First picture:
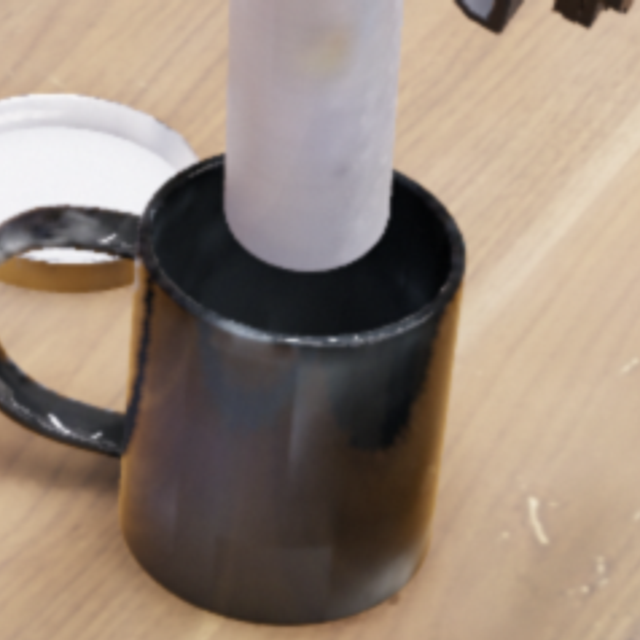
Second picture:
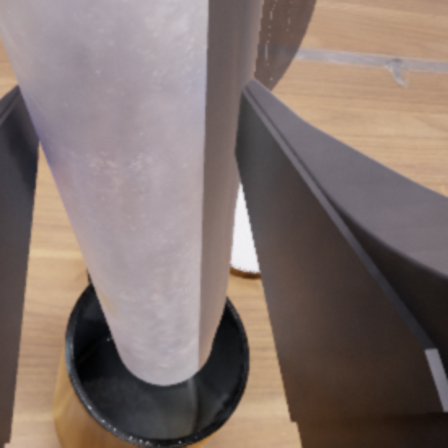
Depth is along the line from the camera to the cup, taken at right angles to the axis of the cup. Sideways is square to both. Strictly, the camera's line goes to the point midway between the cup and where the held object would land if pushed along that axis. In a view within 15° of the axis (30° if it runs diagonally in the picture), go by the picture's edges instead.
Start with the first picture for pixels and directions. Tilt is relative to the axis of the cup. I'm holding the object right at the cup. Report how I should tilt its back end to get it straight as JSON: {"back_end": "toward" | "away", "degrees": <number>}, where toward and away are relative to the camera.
{"back_end": "away", "degrees": 14}
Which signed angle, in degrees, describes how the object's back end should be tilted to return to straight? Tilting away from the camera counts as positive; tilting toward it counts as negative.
+14°
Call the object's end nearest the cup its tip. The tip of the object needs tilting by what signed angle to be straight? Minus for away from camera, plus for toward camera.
+14°
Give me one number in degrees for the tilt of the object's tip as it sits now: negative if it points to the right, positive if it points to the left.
-2°
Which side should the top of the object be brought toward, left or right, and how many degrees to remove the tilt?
Right, 2°
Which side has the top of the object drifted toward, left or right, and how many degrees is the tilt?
Left, 2°
